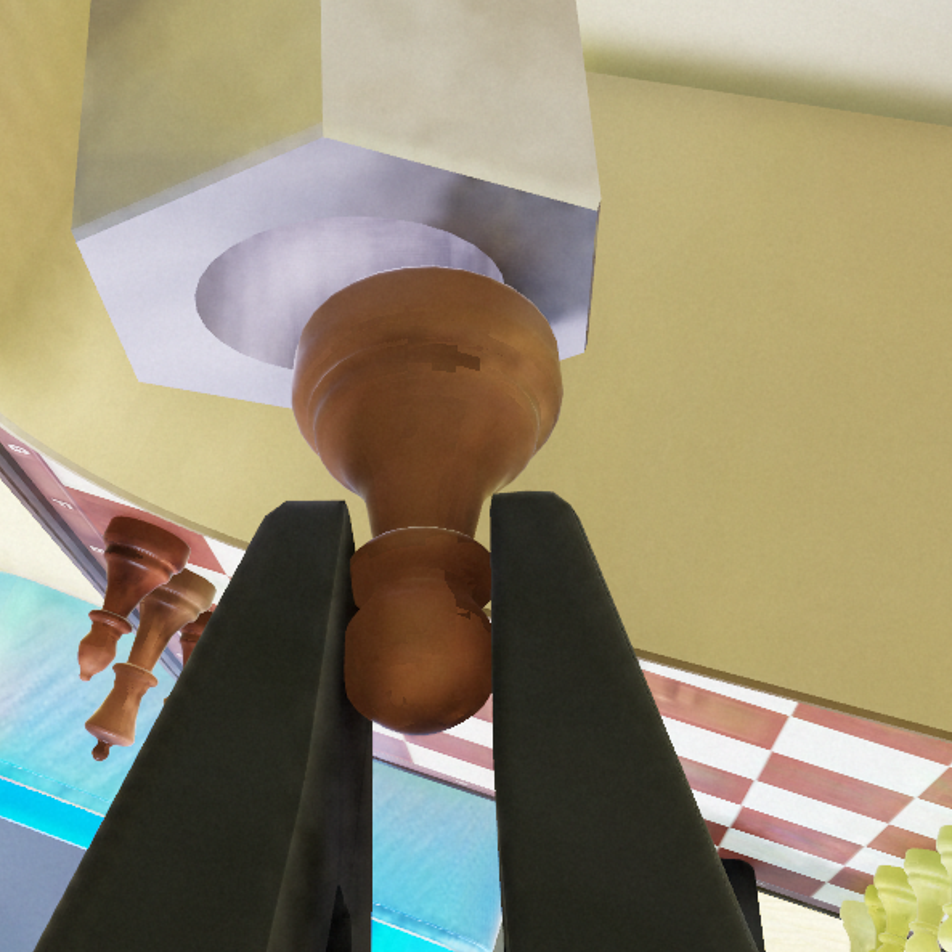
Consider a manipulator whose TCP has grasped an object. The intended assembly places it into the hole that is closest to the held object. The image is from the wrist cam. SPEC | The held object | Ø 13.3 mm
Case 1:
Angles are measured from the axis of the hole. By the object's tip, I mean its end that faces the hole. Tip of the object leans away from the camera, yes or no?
Yes
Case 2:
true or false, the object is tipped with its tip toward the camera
false
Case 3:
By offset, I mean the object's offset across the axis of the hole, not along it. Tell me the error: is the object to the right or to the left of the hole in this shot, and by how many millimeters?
To the right, 3.7 millimeters
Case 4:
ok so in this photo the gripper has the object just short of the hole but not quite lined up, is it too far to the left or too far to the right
too far to the right
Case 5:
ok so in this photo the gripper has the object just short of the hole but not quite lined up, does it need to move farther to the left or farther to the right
farther to the left
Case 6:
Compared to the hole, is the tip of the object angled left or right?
Right.
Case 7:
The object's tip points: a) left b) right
b
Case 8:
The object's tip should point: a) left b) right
a
